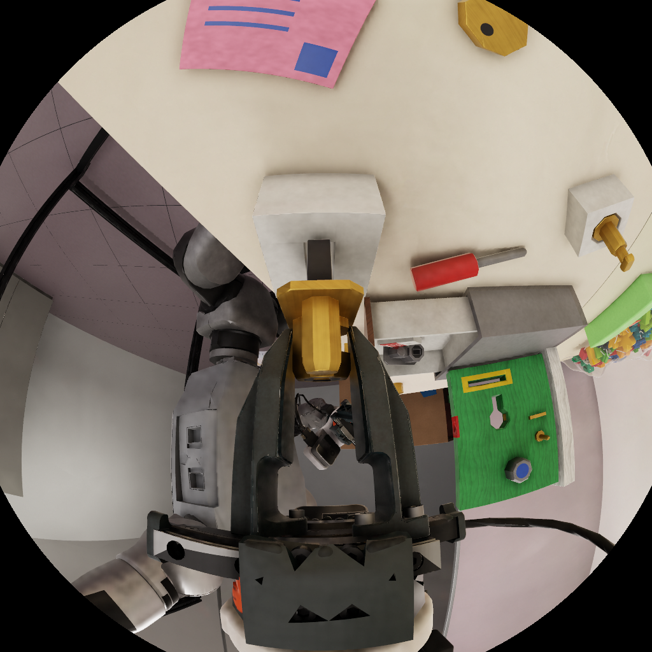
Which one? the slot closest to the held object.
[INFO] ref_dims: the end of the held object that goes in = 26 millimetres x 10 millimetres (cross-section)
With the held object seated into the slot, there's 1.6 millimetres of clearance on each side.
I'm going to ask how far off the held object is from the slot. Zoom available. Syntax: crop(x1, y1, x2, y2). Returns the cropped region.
crop(140, 150, 440, 450)
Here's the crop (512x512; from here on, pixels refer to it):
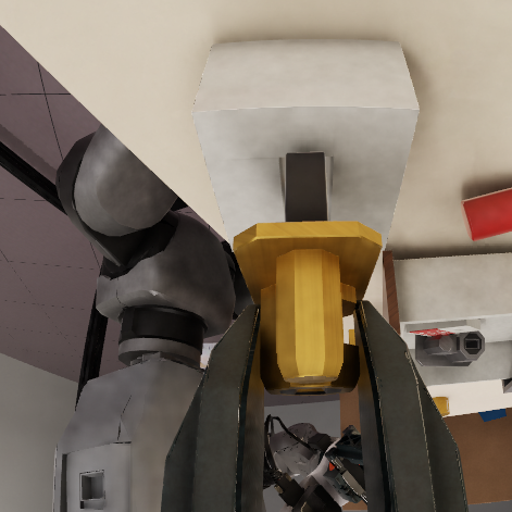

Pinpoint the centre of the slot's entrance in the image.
(306, 192)

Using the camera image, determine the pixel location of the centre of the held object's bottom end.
(305, 178)

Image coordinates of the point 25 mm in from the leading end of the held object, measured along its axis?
(307, 261)

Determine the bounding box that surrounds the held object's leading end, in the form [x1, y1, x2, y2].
[285, 149, 325, 203]

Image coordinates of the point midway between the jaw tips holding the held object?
(308, 306)

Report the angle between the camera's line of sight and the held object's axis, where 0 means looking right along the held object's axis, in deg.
55.3

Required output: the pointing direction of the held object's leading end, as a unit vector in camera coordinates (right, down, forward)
[-0.03, -0.95, 0.32]

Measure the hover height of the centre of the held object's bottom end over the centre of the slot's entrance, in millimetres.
3.5

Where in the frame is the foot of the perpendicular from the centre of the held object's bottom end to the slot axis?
(307, 202)

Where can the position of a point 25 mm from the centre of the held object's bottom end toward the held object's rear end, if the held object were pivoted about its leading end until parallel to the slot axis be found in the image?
(305, 256)

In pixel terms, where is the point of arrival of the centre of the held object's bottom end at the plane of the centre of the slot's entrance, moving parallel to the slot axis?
(305, 169)

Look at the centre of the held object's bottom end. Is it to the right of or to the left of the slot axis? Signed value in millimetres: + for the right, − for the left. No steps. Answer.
-0.4

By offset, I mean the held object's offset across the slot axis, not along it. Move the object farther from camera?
Yes

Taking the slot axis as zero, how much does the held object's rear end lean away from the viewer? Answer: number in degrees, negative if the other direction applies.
7.0

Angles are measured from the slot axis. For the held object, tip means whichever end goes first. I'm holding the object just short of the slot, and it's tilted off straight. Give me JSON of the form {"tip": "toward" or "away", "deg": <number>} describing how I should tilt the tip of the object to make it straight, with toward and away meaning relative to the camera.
{"tip": "away", "deg": 7.0}

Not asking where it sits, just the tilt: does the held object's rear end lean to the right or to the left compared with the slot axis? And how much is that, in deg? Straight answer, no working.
1.0° right

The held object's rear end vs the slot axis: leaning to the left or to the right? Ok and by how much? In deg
1.0° right

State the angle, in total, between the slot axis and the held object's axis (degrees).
7.1
